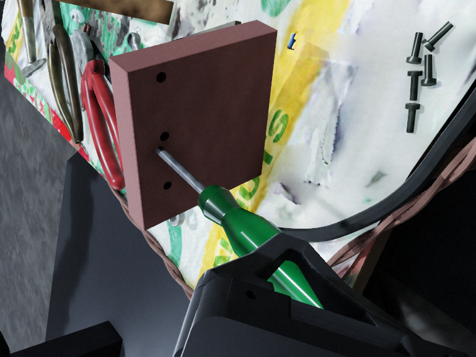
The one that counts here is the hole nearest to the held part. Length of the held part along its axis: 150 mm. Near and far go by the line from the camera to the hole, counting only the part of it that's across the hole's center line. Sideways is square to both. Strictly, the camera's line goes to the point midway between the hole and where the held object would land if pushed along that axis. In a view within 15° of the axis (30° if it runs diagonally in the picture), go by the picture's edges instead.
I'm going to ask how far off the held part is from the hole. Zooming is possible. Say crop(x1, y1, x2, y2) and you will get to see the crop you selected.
crop(100, 100, 200, 200)
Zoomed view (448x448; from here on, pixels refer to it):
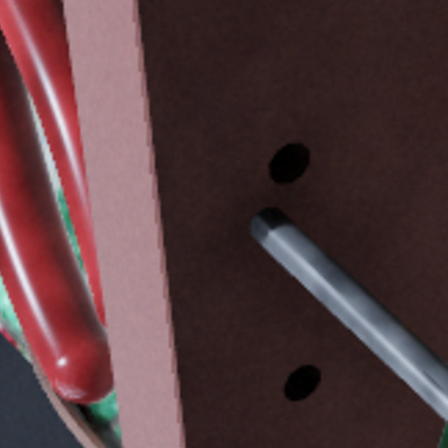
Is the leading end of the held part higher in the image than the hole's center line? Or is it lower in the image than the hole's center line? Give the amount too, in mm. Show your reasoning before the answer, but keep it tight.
Leading end at [265, 221], hole at [289, 163]
Gap along the axis ≈ 1.4 mm
Pushed straight in, it lands at [259, 216]
Its miss has a component of 59.4 px toward the bottom of the picture
Scale that way ≈ 7.76 px/mm
Offset = 59.4 / 7.76 = 7.7 mm
=> 7.7 mm lower
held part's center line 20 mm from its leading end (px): [349, 299]
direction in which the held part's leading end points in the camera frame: [-0.62, -0.52, 0.59]
